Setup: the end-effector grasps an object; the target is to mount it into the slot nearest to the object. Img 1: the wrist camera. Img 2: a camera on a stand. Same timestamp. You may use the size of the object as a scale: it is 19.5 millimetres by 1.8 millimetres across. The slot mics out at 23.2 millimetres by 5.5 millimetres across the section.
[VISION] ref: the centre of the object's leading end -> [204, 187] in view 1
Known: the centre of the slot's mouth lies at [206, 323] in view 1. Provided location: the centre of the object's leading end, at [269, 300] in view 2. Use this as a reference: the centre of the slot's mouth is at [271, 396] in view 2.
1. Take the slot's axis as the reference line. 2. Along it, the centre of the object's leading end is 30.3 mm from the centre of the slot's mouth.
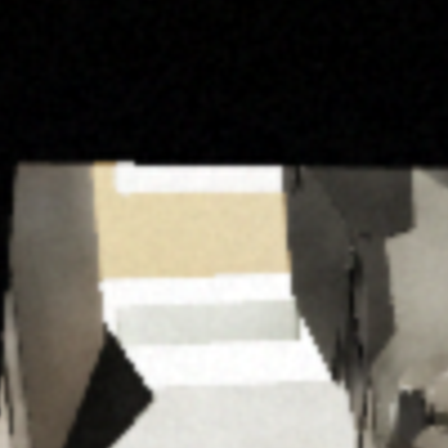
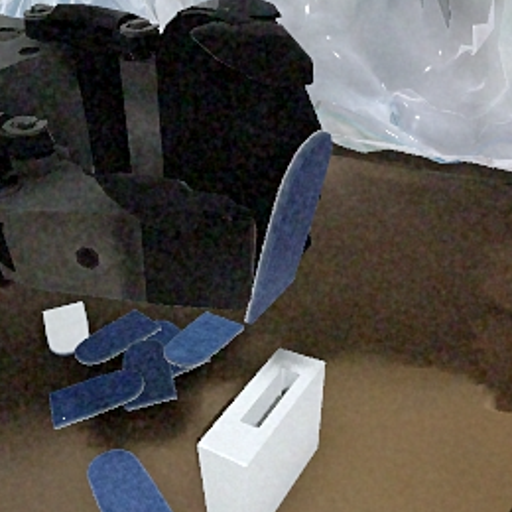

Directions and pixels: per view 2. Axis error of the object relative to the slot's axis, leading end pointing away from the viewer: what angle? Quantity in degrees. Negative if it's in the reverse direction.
8
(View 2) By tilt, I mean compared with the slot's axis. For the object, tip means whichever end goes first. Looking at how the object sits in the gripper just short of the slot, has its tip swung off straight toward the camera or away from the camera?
Its tip has swung 8° away from the camera.
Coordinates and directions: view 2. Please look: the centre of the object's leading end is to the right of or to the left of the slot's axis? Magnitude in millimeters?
0 mm
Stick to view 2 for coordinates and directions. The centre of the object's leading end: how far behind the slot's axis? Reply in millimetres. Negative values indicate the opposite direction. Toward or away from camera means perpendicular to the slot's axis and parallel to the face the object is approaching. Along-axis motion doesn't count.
0
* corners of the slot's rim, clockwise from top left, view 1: [113, 305], [298, 298], [301, 340], [112, 348]
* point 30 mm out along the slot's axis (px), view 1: [201, 188]
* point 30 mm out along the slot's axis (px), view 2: [270, 301]
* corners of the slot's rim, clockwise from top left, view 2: [282, 368], [300, 374], [258, 428], [239, 421]
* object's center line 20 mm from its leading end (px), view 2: [291, 223]
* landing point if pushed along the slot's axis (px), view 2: [270, 397]
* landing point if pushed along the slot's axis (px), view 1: [209, 323]
